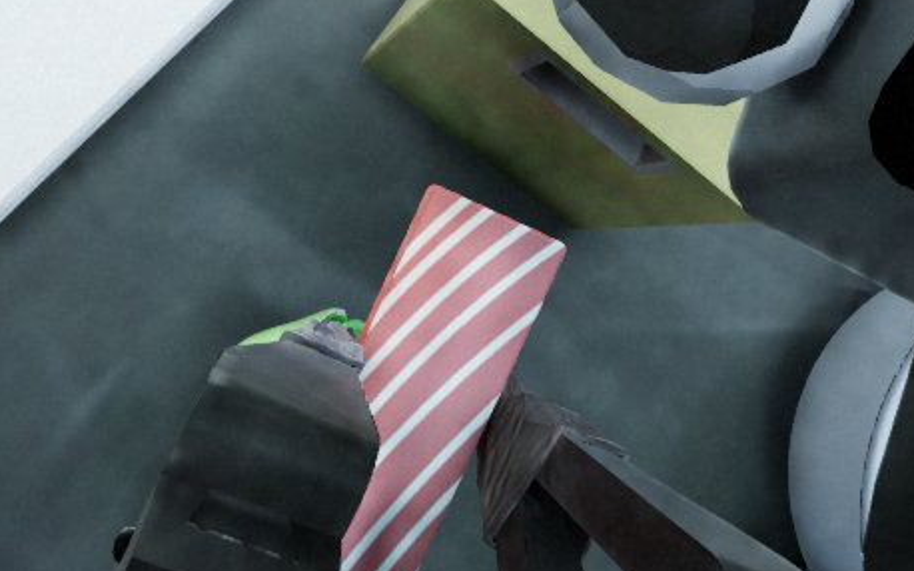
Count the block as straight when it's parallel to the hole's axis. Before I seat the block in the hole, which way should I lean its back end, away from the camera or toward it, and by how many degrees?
Toward the camera, by 13 degrees.

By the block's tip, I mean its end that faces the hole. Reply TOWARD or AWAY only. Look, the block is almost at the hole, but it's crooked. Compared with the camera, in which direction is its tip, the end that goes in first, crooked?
TOWARD

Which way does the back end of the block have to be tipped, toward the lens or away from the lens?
Toward the lens

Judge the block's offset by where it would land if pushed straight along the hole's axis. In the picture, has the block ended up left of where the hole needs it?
Yes

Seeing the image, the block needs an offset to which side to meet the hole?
The right

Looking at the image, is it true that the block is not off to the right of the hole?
Yes

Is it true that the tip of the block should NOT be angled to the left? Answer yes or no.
yes

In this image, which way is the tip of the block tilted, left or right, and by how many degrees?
Left, 9 degrees

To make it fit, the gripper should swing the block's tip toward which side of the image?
Right
